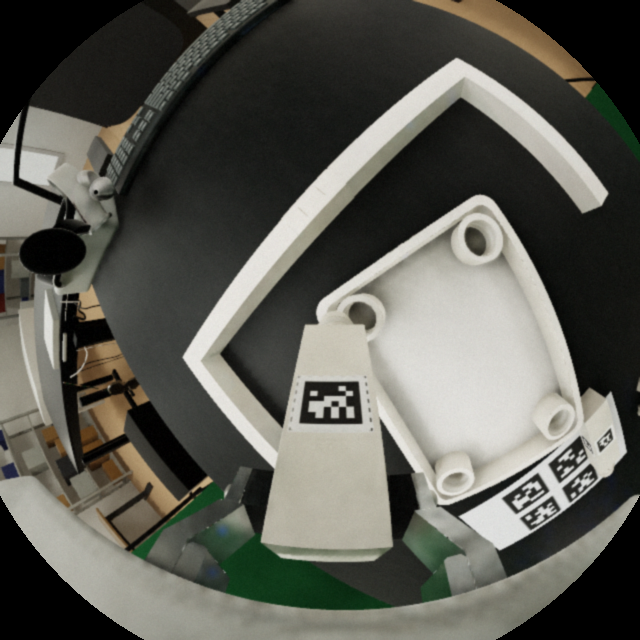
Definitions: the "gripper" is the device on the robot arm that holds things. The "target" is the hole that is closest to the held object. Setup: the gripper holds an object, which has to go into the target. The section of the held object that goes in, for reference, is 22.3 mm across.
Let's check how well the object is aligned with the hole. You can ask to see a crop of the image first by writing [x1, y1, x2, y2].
[220, 270, 400, 450]
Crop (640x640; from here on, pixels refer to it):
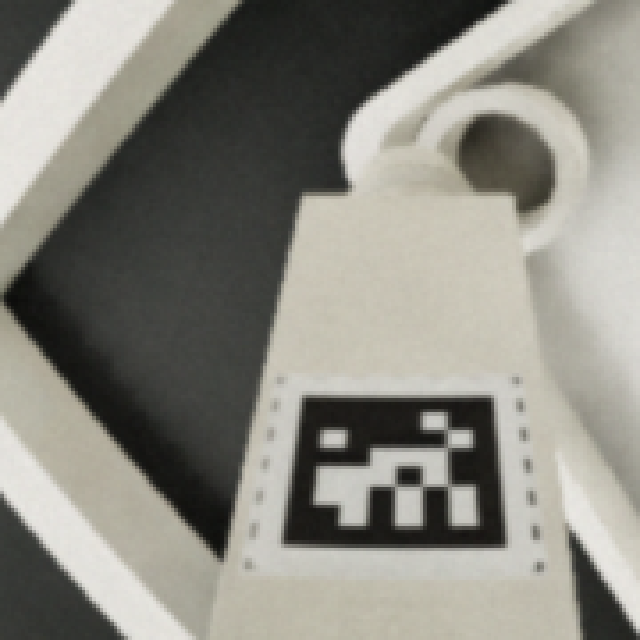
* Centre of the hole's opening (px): (493, 177)
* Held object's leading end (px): (409, 193)
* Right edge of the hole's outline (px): (558, 180)
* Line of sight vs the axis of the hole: 12°
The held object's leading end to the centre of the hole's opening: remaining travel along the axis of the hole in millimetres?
Hard to tell when looking along the axis: about 0 to 18 mm. A look from the side would help.
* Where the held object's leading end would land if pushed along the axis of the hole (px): (430, 182)
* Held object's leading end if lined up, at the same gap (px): (478, 188)
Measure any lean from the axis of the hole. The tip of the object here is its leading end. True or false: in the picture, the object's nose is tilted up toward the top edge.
True
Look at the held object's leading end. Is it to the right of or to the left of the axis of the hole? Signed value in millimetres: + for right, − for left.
-12
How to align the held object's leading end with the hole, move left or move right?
Right
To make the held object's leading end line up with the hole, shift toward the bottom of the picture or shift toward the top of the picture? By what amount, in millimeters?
2 mm up
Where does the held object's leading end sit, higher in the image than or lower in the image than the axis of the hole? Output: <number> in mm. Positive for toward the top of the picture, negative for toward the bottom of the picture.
-2
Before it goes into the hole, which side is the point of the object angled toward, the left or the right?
It's angled toward the left.
